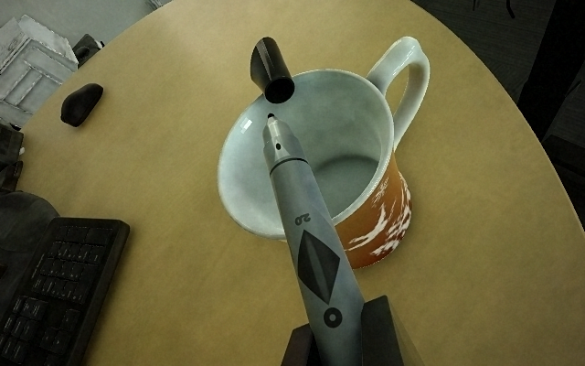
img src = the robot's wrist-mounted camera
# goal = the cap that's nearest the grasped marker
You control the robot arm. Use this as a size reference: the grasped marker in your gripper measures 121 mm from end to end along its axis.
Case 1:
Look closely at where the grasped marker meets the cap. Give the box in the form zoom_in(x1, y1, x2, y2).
zoom_in(190, 40, 320, 170)
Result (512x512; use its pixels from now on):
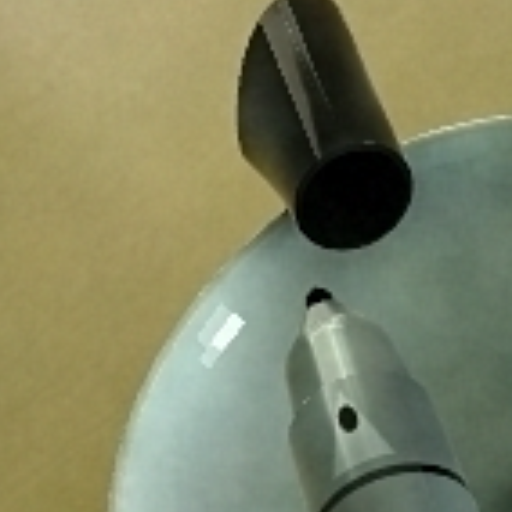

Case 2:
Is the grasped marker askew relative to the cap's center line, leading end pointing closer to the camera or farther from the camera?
farther

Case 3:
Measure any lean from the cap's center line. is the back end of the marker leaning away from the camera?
no

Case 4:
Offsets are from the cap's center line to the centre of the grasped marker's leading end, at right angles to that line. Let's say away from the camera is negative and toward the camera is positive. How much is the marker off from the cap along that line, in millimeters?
+8.0 mm
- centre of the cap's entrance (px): (354, 199)
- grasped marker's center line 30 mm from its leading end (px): (377, 472)
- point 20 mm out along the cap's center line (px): (400, 301)
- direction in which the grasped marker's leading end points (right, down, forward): [-0.25, -0.76, 0.60]
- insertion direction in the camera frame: [-0.30, -0.79, 0.54]
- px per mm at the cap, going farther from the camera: 6.4
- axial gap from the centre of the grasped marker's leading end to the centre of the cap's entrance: 20.3 mm
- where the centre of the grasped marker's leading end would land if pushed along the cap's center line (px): (272, 177)
